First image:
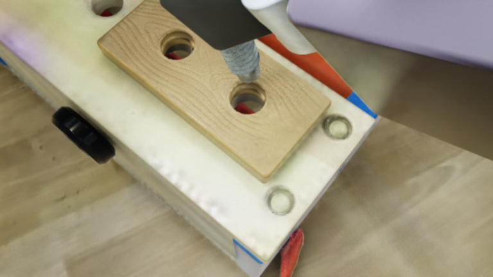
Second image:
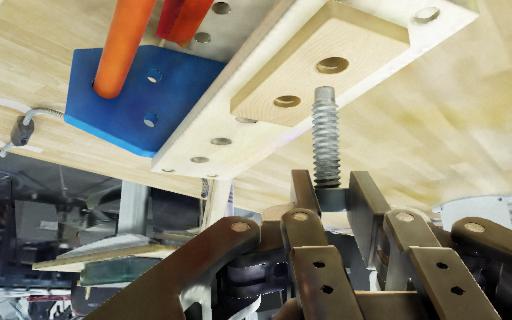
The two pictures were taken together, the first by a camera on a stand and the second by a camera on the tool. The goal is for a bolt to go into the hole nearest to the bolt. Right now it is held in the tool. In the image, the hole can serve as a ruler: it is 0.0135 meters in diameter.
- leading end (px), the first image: (249, 73)
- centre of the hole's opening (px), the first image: (247, 97)
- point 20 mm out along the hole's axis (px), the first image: (247, 69)
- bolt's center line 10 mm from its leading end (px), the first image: (242, 57)
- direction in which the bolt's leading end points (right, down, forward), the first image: [0.25, 0.41, 0.88]
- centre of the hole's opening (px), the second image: (332, 66)
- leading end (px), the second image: (324, 87)
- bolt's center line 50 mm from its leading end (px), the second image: (328, 209)
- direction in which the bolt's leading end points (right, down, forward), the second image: [-0.02, -1.00, 0.08]
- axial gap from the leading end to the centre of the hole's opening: 10 mm
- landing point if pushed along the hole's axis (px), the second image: (322, 66)
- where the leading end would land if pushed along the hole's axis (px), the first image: (249, 87)

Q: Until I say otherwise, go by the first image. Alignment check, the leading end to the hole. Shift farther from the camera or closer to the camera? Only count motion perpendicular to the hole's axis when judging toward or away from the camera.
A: closer

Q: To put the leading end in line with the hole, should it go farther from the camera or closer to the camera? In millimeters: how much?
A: closer, 4 mm

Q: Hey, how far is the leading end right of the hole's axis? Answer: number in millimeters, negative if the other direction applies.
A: 1

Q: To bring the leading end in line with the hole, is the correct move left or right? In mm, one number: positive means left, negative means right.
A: 1

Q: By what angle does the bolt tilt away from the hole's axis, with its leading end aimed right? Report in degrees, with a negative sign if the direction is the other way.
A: 14.5

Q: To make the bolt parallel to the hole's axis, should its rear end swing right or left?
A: right
